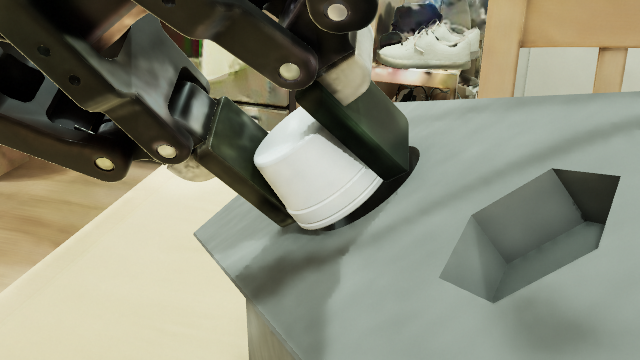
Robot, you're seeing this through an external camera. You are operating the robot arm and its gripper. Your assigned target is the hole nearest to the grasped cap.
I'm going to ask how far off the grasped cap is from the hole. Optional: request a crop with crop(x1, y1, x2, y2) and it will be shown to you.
crop(210, 110, 460, 360)
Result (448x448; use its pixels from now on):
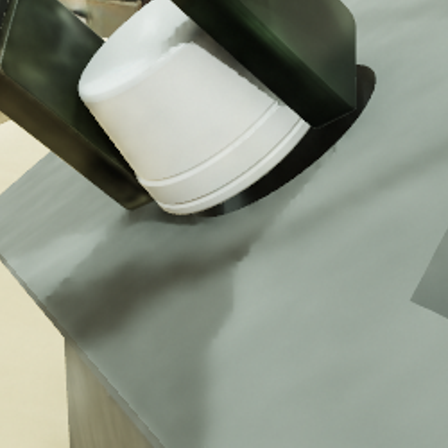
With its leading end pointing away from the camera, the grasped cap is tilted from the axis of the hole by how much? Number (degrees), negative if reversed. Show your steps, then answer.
If it were straight, the grasped cap would be seen about 72° from end-on
It's seen about 68° from end-on
Its back end leans 72 - 68 = 4° toward the camera, so its leading end points away from the camera
Final answer: 4
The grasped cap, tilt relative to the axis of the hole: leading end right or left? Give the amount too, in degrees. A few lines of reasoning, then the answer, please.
Leading end at (241, 140)
20 mm back along its center line: (163, 46)
If it were straight, that would be at (164, 42)
The difference has a component of 2.7 px left
At about 6.55 px/mm, that's 2.7 / 6.55 = 0.4 mm
Its back end leans asin(0.4 / 20) = 1° that way, so its leading end points right
Final answer: right, 1 deg
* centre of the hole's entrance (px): (278, 138)
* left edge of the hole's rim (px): (188, 209)
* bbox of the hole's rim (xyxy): [187, 64, 375, 217]
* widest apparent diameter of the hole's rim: 230 px
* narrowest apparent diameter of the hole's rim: 75 px
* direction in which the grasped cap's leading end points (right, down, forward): [0.60, 0.72, 0.35]
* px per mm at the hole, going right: 6.3
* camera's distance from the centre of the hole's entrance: 18.9 cm
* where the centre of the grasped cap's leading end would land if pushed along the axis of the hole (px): (253, 156)
